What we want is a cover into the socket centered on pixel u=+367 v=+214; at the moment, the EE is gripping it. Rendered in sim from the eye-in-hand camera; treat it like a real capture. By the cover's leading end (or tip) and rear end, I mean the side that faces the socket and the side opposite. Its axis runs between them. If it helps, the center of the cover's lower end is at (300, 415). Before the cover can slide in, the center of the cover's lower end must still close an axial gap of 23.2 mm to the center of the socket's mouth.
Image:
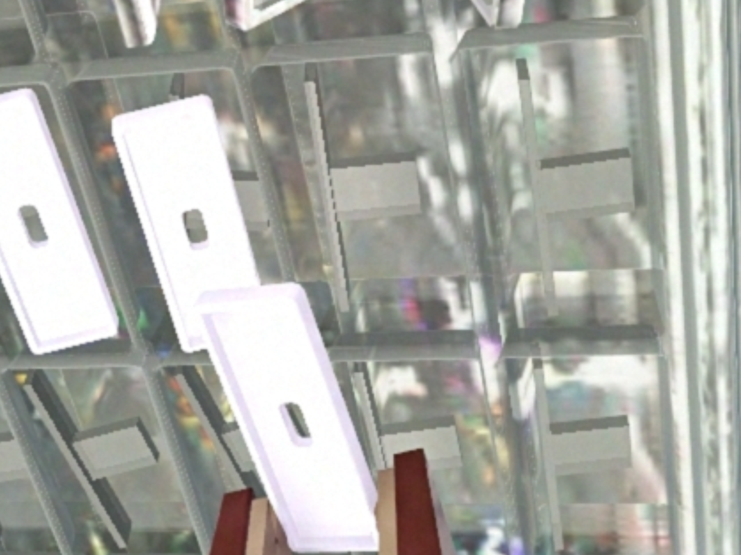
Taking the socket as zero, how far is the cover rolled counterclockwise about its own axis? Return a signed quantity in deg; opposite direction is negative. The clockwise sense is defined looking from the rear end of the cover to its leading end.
6.5

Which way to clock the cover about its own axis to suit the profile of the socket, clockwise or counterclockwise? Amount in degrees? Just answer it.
clockwise, 6.5°

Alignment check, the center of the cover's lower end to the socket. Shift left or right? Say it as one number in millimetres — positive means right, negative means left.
1.1

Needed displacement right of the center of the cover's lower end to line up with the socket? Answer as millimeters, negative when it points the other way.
1.1

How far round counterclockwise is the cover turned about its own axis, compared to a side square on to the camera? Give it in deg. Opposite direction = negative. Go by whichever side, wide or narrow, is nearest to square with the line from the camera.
34.0

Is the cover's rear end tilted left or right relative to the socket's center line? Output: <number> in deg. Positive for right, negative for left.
-4.5

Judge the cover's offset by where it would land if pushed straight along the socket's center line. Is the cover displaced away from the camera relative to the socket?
Yes

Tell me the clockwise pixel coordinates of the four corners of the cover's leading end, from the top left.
(198, 288), (302, 278), (393, 532), (297, 534)

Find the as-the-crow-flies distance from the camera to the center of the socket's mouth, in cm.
16.4 cm

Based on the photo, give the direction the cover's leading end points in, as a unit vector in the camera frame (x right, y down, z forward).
[0.25, -0.55, 0.80]

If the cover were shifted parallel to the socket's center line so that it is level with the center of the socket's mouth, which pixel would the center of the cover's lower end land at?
(336, 288)

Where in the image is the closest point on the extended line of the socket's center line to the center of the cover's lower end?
(332, 338)
